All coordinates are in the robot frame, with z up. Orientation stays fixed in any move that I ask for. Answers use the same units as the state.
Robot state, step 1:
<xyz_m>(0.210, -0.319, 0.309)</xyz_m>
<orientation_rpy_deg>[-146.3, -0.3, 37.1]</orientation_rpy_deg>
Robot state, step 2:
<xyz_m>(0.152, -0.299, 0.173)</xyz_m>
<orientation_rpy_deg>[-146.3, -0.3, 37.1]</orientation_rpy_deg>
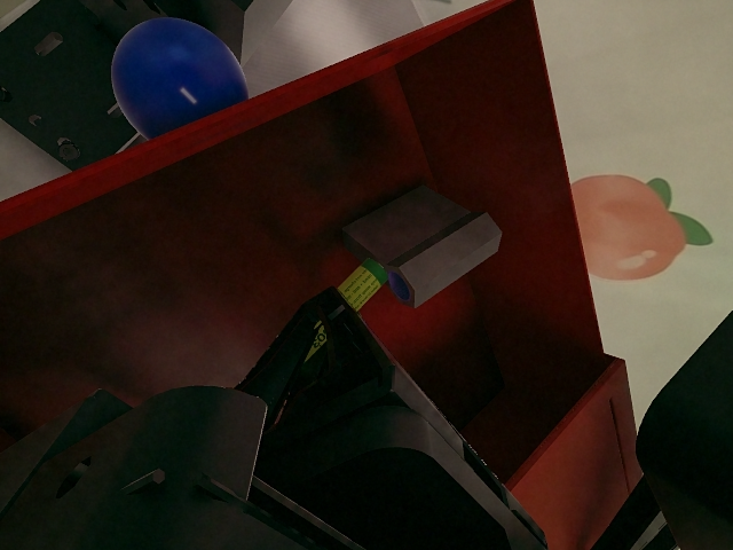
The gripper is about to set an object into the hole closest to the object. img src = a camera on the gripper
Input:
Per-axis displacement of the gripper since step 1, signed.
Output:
(-0.058, 0.020, -0.136)
